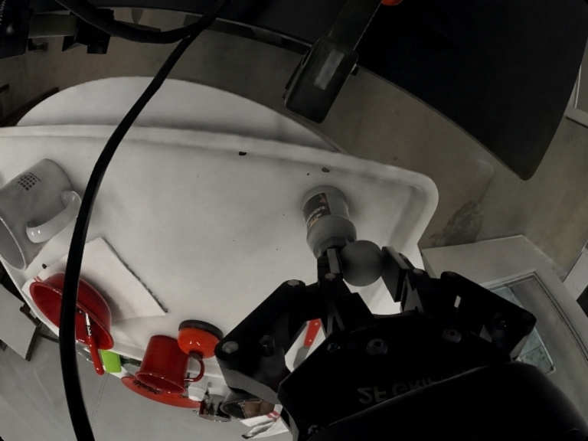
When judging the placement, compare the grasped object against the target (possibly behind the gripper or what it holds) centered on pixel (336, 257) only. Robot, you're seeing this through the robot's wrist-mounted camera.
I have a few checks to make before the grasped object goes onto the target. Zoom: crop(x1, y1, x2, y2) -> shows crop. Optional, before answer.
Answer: crop(300, 200, 420, 320)
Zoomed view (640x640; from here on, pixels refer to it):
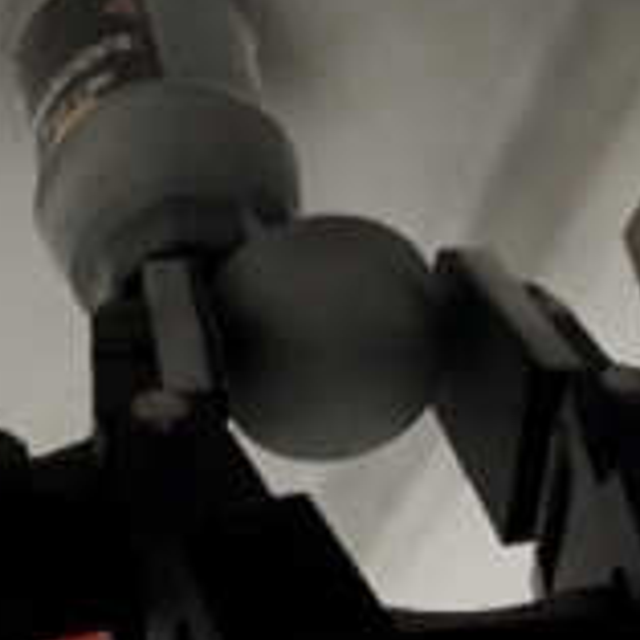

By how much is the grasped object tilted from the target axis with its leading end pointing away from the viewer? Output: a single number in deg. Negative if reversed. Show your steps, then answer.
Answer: If it were straight, the grasped object would be seen about 46° from end-on
It's seen about 33° from end-on
Its back end leans 46 - 33 = 13° toward the viewer, so its leading end points away from the viewer
So: +13

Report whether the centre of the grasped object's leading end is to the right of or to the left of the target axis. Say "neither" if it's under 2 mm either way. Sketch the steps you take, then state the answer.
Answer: Leading end at [320, 325], target at [194, 306]
Gap along the axis ≈ 8.7 mm
Pushed straight on, it lands at [304, 279]
Its miss has a component of 113.2 px to the right
Scale that way ≈ 7.7 px/mm
Offset = 113.2 / 7.7 = 14.7 mm
So: right

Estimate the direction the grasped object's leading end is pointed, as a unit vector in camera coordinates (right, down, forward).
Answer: [0.05, -0.38, 0.92]
